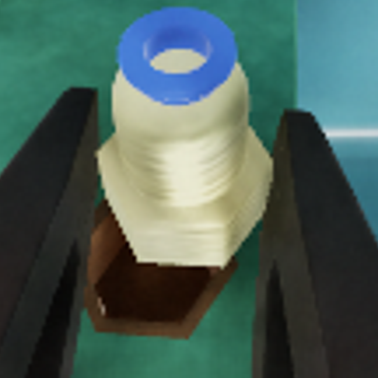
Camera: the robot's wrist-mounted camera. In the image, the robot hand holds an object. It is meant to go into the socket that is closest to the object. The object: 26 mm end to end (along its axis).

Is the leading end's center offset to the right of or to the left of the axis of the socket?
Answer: Right
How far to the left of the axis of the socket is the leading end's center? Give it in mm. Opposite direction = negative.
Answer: -6
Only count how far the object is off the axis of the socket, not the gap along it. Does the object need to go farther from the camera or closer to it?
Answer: Farther from the camera, by 1 mm.
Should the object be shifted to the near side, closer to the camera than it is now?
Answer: No
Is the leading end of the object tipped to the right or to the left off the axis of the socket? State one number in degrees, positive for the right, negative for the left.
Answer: -1.8
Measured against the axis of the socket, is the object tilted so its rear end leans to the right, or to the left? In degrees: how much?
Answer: Right, 1.8 degrees
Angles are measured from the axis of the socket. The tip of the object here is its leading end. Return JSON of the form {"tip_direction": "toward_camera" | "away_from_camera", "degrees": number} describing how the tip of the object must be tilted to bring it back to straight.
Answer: {"tip_direction": "away_from_camera", "degrees": 9.9}
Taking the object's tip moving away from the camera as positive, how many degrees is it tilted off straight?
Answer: -9.9°
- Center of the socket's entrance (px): (149, 259)
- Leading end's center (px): (187, 203)
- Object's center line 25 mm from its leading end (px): (177, 52)
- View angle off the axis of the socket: 18.9 degrees
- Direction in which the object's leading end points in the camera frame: [0.07, 0.60, 0.80]
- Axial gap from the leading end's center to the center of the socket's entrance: 20 mm
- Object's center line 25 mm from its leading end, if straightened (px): (176, 92)
